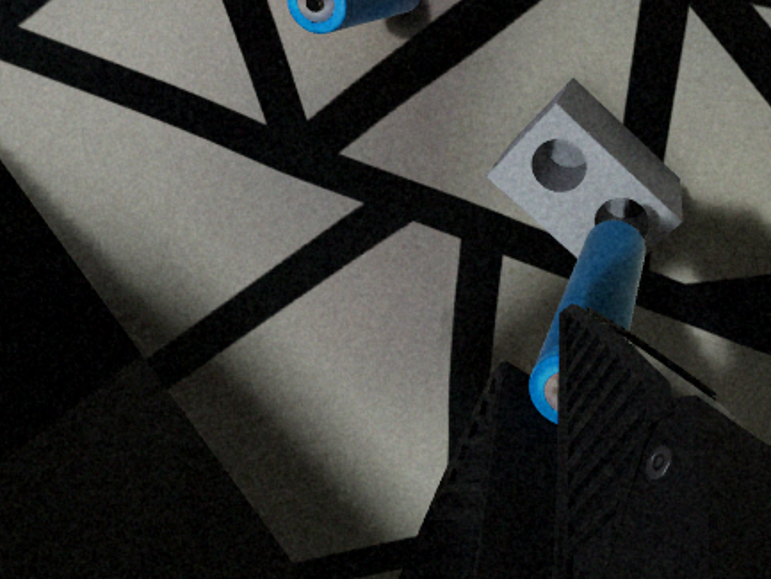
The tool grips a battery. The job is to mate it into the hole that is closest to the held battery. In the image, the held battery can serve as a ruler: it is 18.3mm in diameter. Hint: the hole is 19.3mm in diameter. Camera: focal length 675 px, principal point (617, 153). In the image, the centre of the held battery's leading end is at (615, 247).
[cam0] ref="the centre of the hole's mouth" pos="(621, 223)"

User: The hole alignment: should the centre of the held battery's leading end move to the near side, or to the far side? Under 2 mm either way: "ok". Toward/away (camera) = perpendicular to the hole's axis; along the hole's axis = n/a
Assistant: far side
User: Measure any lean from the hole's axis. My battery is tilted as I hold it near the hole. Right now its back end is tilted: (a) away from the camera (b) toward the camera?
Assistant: a
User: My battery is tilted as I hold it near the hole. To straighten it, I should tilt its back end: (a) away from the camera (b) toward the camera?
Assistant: b
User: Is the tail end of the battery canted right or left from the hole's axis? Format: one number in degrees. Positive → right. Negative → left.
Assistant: -4
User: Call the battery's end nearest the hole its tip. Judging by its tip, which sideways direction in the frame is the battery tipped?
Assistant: Right
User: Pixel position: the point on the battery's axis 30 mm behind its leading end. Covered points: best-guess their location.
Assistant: (599, 300)
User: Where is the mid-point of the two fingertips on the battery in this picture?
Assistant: (578, 371)
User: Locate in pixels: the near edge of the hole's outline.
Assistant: (625, 197)
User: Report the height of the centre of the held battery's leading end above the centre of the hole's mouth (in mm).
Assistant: 35.2 mm
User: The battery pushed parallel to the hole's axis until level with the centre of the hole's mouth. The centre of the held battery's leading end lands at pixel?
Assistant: (622, 203)
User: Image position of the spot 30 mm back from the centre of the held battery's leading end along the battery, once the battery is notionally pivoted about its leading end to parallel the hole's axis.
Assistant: (607, 297)
